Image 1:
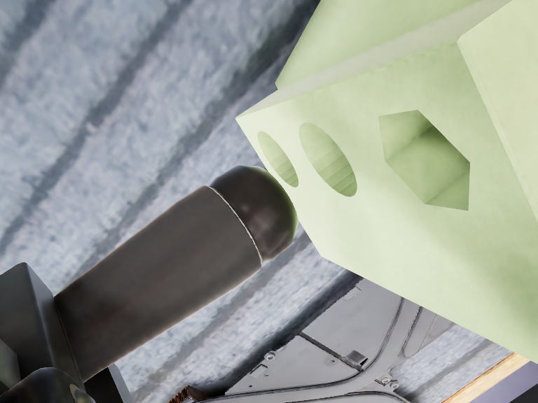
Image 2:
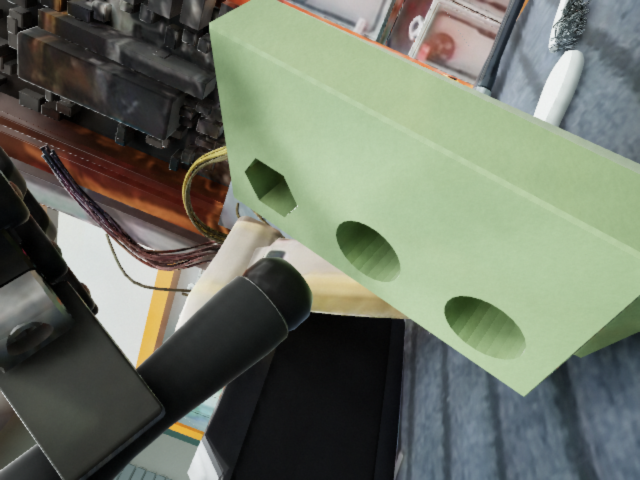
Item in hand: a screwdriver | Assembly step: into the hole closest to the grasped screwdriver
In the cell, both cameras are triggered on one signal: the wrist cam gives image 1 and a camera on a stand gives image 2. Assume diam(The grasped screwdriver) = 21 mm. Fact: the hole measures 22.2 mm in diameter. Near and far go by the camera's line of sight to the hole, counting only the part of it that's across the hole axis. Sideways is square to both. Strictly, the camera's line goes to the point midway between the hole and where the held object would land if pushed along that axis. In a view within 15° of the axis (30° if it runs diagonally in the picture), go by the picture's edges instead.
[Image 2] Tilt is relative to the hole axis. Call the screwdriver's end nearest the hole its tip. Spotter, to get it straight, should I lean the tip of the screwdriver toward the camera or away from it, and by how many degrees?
Away from the camera, 4°

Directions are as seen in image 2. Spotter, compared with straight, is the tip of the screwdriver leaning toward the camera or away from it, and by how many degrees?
Toward the camera, 4°

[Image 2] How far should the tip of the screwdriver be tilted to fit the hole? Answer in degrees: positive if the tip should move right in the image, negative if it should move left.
-5°

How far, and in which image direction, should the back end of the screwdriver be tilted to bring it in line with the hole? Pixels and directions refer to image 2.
5° to the right

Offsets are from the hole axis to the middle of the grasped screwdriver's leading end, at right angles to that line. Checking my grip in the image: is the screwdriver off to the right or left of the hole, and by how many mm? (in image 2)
Left, 9.4 mm

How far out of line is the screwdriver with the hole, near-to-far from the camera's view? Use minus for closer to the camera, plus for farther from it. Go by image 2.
+6.5 mm

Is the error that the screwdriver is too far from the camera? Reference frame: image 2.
Yes
